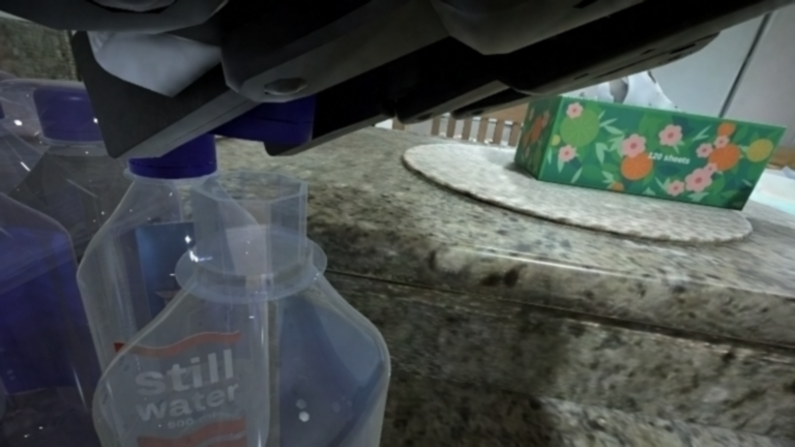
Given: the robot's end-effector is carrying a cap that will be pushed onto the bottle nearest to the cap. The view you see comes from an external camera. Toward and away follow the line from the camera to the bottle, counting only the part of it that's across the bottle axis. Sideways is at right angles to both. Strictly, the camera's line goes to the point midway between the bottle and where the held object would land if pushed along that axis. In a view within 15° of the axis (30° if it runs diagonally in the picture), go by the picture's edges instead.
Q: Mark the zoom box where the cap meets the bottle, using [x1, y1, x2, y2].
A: [110, 30, 330, 250]
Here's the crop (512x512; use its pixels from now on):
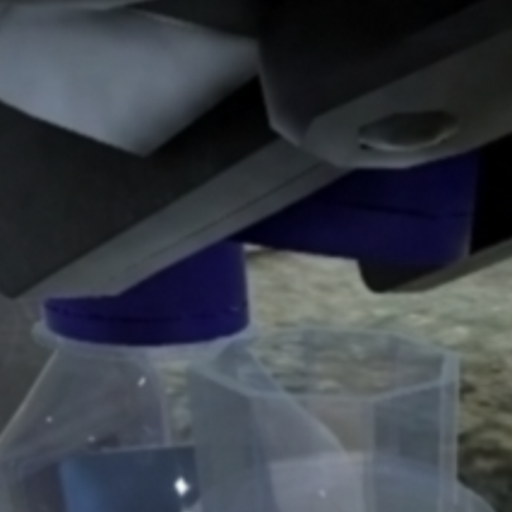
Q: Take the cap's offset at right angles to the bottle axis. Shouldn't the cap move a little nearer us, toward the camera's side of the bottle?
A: Yes
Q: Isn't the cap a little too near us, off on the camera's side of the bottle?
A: No
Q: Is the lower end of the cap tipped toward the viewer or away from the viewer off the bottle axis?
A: toward
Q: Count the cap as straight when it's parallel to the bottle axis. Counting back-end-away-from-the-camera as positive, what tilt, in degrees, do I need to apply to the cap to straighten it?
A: -2 degrees
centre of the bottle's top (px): (335, 358)
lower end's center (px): (305, 230)
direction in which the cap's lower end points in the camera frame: [-0.20, 0.93, 0.30]
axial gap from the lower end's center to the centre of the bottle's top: 11 mm
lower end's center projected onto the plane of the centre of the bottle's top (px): (310, 343)
